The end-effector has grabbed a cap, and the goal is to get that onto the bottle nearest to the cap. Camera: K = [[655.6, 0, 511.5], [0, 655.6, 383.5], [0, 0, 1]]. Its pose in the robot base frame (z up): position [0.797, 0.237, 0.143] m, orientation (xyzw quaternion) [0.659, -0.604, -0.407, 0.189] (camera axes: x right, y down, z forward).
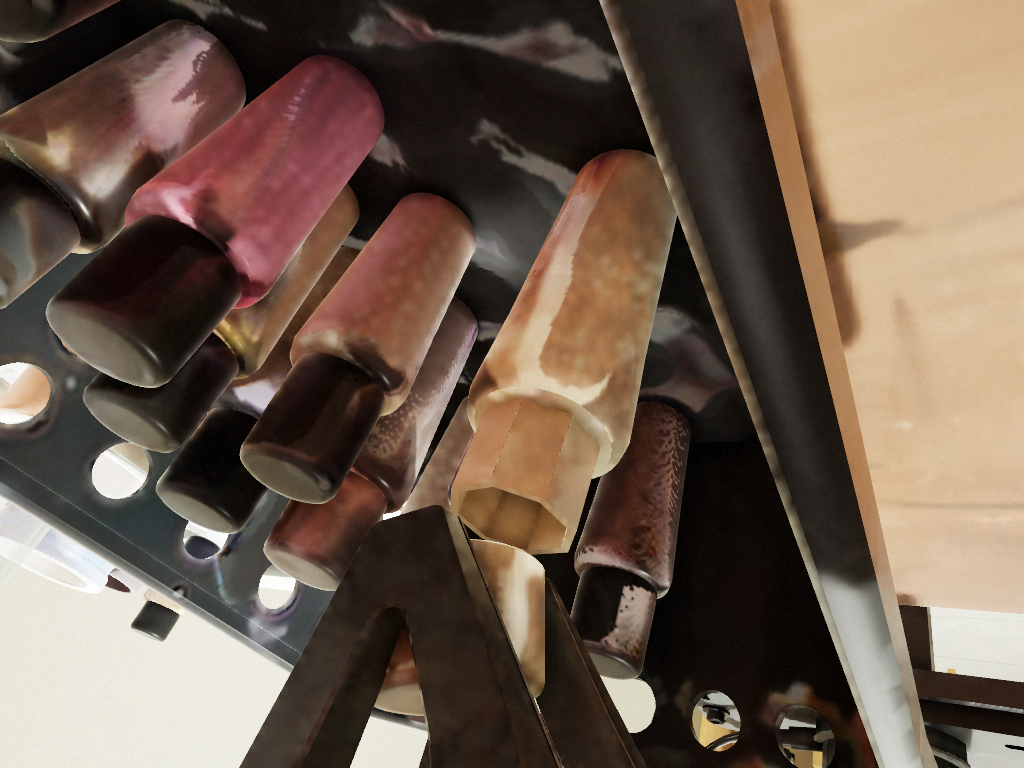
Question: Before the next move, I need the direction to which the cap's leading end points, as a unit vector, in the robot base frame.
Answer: [0.03, 0.31, -0.95]
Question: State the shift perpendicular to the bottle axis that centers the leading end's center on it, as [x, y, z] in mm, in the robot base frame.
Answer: [5.8, -6.3, 0.0]
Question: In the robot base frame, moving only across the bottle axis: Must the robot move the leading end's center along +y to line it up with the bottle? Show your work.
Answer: Move right ≈ 4.7 mm, along [-0.24, -0.97, 0.00]
Move farther from the camera ≈ -7.2 mm, along [-0.97, 0.24, 0.00]
y: 4.7 × -0.97 + -7.2 × 0.24 = -6.3 mm
Answer: No
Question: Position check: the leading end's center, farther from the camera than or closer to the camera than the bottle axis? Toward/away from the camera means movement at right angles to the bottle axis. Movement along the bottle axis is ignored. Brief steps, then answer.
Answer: Leading end at [461, 569], bottle at [510, 520]
Gap along the axis ≈ 7.9 mm
Pushed straight on, it lands at [478, 527]
Its miss has a component of 18.3 px farther from the camera
Scale that way ≈ 2.56 px/mm
Offset = 18.3 / 2.56 = 7.1 mm
Answer: Farther
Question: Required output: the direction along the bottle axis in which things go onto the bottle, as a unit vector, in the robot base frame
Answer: [0.00, 0.00, -1.00]
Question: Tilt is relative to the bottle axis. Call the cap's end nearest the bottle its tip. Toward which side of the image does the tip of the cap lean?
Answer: Left
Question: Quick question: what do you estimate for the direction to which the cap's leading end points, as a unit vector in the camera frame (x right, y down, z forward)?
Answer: [-0.01, -0.79, 0.62]
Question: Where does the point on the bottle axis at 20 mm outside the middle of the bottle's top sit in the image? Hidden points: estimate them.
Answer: [468, 639]
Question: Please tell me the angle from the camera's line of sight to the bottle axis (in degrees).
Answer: 64 degrees
